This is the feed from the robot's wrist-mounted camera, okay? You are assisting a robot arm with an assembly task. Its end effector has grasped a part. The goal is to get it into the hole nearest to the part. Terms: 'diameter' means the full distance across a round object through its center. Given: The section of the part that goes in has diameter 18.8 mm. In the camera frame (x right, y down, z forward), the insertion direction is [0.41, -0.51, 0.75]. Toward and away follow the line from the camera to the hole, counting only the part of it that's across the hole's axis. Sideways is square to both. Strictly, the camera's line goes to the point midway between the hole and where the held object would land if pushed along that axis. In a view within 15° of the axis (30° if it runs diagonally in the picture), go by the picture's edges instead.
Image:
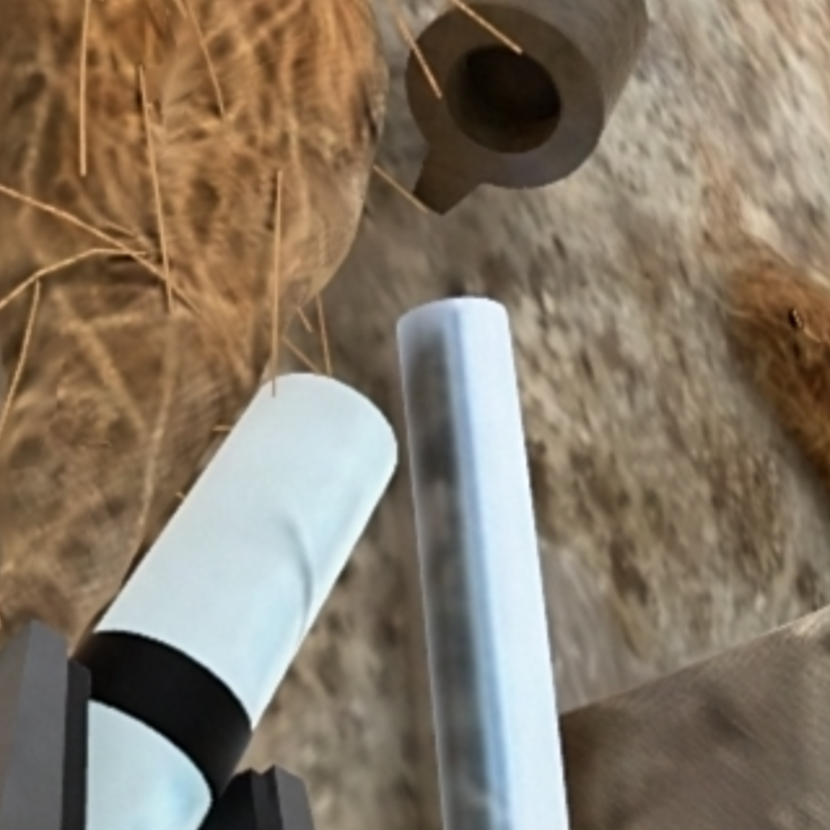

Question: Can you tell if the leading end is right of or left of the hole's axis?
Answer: Right
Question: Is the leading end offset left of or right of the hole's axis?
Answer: Right
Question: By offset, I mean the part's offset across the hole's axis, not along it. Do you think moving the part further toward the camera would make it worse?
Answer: Yes
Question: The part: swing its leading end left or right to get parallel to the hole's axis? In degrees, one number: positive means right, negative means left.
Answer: 1
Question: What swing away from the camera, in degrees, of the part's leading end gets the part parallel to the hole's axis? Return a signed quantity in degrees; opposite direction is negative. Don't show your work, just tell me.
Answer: -1
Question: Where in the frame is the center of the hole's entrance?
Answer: (502, 100)
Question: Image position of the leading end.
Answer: (324, 433)
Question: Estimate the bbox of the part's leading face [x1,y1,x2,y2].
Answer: [253, 371, 398, 491]
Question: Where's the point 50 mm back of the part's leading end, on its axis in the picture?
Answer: (126, 754)
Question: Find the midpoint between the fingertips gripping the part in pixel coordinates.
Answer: (130, 751)
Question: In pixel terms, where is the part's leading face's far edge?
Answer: (296, 474)
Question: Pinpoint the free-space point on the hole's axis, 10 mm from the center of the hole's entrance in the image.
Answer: (484, 127)
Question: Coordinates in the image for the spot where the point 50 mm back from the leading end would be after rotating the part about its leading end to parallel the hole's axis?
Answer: (116, 751)
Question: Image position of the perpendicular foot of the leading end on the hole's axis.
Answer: (286, 423)
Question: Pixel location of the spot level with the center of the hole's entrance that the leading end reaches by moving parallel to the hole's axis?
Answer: (530, 104)
